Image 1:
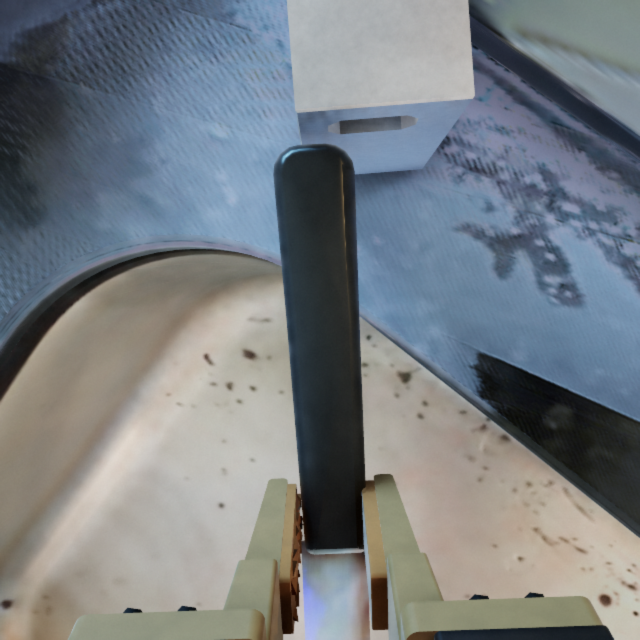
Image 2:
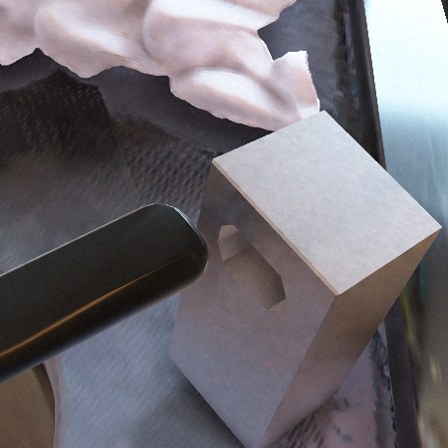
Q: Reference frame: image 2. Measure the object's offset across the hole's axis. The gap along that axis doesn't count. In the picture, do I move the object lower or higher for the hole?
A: Move it lower in the picture.
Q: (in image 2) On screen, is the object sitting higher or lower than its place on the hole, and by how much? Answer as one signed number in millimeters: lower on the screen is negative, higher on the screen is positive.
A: +11 mm
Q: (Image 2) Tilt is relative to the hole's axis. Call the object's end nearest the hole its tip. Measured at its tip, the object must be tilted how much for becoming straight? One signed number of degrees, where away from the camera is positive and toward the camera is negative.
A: +2°
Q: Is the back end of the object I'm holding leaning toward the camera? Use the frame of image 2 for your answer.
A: No.
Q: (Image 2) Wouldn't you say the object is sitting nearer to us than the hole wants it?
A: No
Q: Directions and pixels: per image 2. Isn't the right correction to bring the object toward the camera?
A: Yes
